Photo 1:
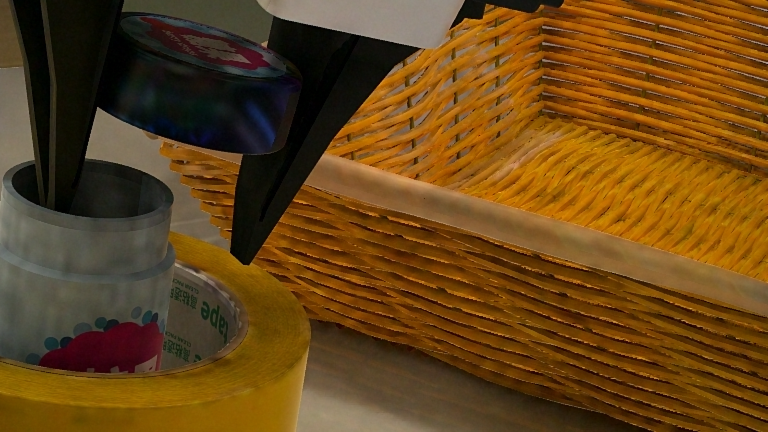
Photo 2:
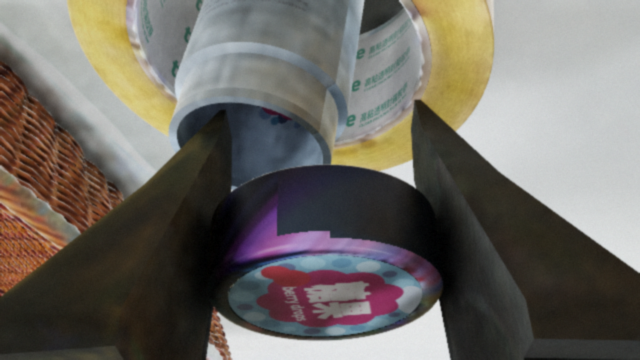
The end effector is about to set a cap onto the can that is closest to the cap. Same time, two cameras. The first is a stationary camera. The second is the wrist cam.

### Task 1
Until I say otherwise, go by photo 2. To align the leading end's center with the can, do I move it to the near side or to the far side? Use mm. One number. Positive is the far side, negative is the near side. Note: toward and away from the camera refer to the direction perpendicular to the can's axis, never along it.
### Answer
+3.5
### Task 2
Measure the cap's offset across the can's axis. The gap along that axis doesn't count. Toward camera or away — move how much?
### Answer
3.5 mm away from the camera.
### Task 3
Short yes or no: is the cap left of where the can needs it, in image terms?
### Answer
No
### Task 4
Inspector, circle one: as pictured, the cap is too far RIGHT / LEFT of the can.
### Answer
Right
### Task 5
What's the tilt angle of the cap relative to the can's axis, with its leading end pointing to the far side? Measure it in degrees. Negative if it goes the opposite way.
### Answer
+3.1
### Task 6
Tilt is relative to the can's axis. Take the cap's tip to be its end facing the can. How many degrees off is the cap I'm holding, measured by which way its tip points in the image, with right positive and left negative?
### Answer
-8.8°
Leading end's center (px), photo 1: (183, 115)
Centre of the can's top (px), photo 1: (88, 188)
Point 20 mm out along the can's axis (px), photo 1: (98, 108)
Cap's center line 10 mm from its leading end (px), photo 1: (195, 75)
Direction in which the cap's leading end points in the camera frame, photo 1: [-0.29, 0.92, 0.27]
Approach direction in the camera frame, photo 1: [-0.16, 0.92, 0.36]
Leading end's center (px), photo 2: (323, 228)
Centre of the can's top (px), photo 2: (249, 151)
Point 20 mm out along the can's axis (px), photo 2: (232, 222)
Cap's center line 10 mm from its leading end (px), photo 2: (324, 269)
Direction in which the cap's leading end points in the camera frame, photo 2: [-0.02, -0.82, 0.57]
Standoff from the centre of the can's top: 18.9 mm
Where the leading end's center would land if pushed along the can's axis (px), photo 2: (334, 160)
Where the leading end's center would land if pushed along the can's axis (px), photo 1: (173, 190)
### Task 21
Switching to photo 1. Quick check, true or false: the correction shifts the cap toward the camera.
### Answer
True
